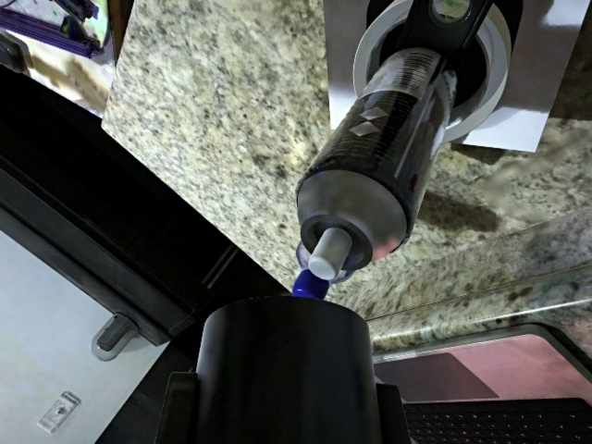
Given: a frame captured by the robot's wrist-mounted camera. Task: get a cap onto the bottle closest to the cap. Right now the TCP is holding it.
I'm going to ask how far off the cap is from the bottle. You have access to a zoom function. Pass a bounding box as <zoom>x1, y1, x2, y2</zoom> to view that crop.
<zoom>110, 144, 410, 444</zoom>
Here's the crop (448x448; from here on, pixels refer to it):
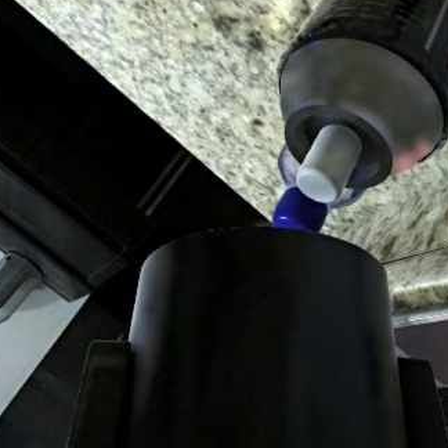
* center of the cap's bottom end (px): (264, 284)
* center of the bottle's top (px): (316, 188)
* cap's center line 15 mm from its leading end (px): (262, 359)
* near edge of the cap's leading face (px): (292, 227)
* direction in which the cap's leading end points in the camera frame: [0.01, -0.77, 0.64]
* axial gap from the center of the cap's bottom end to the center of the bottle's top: 28.3 mm
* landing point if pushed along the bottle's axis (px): (314, 187)

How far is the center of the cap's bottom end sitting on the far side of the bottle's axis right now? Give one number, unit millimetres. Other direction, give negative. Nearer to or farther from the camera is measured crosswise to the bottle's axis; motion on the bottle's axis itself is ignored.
-0.3

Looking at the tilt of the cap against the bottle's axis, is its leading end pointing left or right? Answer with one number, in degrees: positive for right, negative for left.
-24.4

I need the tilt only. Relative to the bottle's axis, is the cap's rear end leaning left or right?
right
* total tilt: 24.5°
